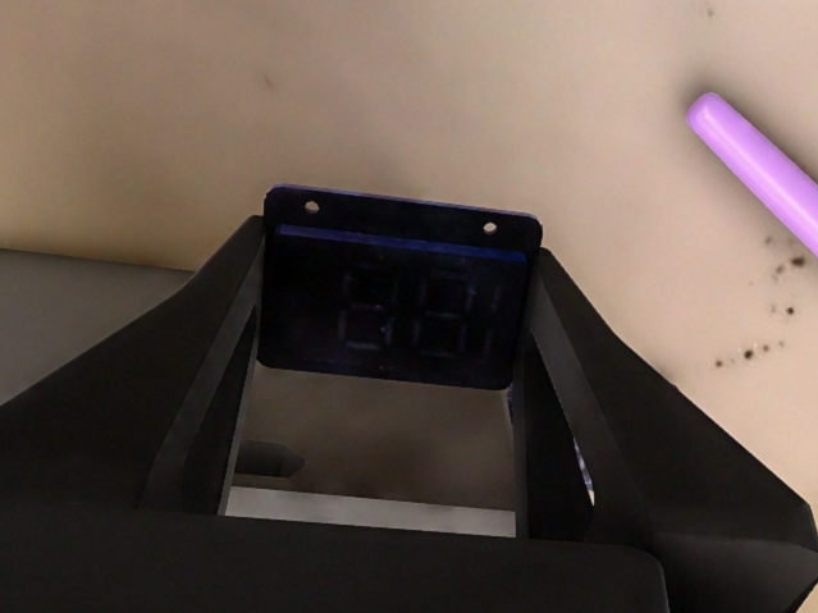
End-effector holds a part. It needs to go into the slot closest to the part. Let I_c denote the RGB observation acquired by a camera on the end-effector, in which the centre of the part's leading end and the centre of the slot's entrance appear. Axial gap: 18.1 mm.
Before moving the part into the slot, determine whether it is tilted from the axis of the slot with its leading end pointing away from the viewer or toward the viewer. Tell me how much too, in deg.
Away, 3°
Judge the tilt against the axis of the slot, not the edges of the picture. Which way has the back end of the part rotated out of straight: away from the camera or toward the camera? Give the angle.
Toward the camera, 3°
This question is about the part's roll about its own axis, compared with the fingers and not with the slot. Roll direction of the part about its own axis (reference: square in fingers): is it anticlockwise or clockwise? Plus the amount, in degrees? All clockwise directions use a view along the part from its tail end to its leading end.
Clockwise, 1°
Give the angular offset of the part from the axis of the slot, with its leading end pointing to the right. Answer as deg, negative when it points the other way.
1
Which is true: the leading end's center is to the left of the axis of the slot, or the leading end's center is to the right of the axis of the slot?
Right
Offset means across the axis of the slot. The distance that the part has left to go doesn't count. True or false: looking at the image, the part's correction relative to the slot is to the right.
False
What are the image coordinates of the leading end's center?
[384, 377]
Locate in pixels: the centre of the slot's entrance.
[171, 448]
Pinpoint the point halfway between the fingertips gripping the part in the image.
[398, 260]
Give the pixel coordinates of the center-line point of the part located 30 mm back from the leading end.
[405, 217]
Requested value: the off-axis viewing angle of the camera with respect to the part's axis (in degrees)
57°
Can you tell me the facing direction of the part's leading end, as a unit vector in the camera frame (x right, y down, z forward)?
[-0.16, 0.87, 0.46]
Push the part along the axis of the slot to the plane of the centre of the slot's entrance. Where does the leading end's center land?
[371, 465]
